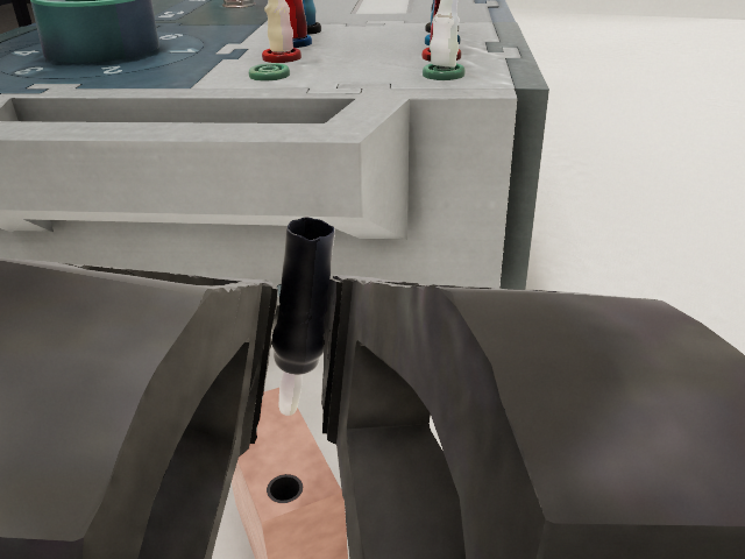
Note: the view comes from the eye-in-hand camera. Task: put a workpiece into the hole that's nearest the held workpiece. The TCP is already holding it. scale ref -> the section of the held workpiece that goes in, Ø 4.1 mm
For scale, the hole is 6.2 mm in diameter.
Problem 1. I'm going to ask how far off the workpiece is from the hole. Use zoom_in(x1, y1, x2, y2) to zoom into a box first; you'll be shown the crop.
zoom_in(170, 270, 450, 550)
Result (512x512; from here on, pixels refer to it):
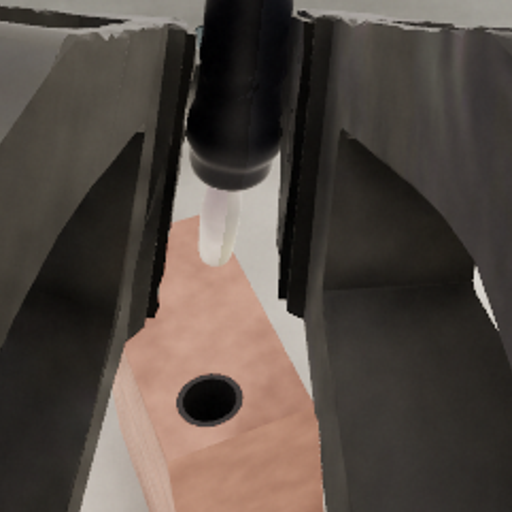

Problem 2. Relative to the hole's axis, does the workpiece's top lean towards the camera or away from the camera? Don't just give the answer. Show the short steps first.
Lower end at [215, 257]
30 mm back along its center line: [237, 43]
If it were straight, that would be at [185, 12]
The difference has a component of 30.2 px towards the camera
At about 5.84 px/mm, that's 30.2 / 5.84 = 5.2 mm
Its top leans asin(5.2 / 30) = 10° that way, so its lower end points away from the camera
Answer: towards

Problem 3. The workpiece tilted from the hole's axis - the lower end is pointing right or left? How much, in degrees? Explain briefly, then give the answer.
Lower end at [215, 257]
30 mm back along its center line: [237, 43]
If it were straight, that would be at [185, 12]
The difference has a component of 45.9 px right
At about 11.11 px/mm, that's 45.9 / 11.11 = 4.1 mm
Its top leans asin(4.1 / 30) = 8° that way, so its lower end points left
Answer: 8 degrees left

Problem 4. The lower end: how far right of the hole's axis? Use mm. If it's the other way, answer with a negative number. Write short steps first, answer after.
Lower end at [215, 257], hole at [209, 399]
Gap along the axis ≈ 21.3 mm
Pushed straight in, it lands at [231, 396]
Its miss has a component of 22.4 px right
Scale that way ≈ 8.88 px/mm
Offset = 22.4 / 8.88 = 2.5 mm
Answer: 2.5

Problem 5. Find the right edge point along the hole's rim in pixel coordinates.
[236, 395]

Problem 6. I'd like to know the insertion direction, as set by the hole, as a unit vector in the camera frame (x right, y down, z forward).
[0.02, 0.85, 0.53]

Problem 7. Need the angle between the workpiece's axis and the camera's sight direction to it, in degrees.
39

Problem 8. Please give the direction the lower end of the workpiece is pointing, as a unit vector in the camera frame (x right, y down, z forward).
[-0.15, 0.76, 0.64]

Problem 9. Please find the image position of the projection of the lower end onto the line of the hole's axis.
[190, 259]
